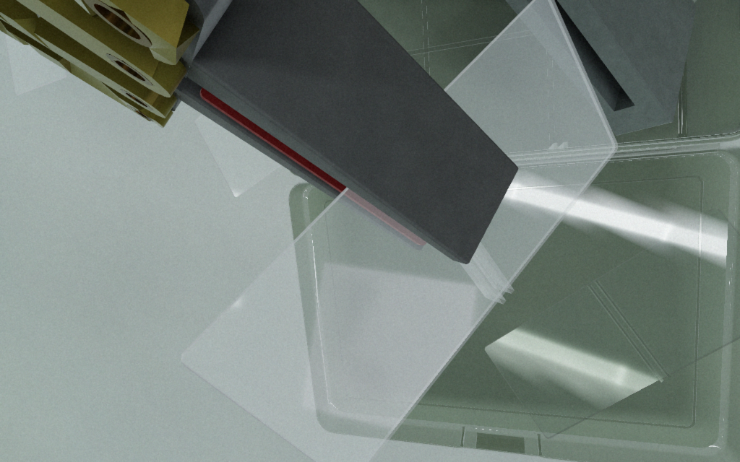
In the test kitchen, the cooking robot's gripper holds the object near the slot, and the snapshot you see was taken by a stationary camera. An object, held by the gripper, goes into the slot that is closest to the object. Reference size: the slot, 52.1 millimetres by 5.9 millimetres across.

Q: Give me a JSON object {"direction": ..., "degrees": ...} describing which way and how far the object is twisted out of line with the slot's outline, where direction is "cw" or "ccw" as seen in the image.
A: {"direction": "cw", "degrees": 2.7}
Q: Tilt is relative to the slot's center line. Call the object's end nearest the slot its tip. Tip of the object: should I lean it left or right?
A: Left.
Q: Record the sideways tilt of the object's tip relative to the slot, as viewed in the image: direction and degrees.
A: Right, 18.5°
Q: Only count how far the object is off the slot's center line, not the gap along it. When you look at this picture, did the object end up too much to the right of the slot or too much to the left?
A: right
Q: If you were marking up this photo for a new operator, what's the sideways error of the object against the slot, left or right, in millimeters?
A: Right, 3.6 mm
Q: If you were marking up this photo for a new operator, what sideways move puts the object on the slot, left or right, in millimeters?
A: Left, 3.6 mm
